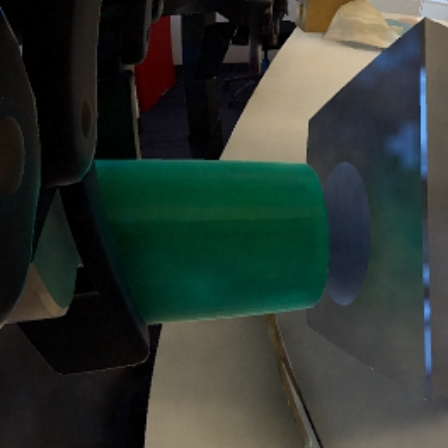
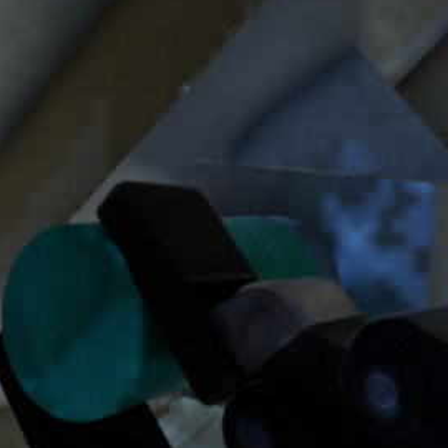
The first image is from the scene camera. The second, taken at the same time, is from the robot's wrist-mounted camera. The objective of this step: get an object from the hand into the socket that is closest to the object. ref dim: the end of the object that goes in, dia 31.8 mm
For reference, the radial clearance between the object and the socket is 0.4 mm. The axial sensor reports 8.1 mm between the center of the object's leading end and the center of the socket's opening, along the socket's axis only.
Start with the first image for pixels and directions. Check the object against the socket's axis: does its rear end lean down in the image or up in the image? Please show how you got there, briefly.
Leading end at (304, 236)
30 mm back along its center line: (167, 241)
If it were straight, that would be at (167, 232)
The difference has a component of 8.5 px down in the image
At about 5.13 px/mm, that's 8.5 / 5.13 = 1.7 mm
Its rear end leans asin(1.7 / 30) = 3° that way, so its leading end points up in the image
=> Down
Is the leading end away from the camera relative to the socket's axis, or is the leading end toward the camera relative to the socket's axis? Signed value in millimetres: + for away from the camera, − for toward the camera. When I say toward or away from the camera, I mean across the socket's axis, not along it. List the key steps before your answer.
The first image: leading end at (304, 236), socket at (338, 234)
The second image: leading end at (259, 283), socket at (277, 282)
Let g be the gap along the axis, d the offset away from the first image's camera, and s the offset downward in the first image
s ≈ 0.6 mm
In the first image it looks 7.7 mm out along the axis: 0.93 g + 0.38 d = 7.7
In the second image it looks -0.7 mm across the axis (down is positive): -0.93 d - 0.36 s = -0.7
Solving: g = 8.1 mm, d = 0.5 mm
=> 0.5
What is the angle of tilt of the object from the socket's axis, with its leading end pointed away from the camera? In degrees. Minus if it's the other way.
1
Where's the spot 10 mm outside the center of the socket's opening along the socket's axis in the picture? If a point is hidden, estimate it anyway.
(296, 233)
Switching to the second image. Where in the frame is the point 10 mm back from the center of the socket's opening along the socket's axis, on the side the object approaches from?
(258, 286)
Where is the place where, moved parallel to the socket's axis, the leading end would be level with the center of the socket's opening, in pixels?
(275, 280)
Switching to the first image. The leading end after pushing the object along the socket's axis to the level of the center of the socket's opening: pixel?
(337, 236)
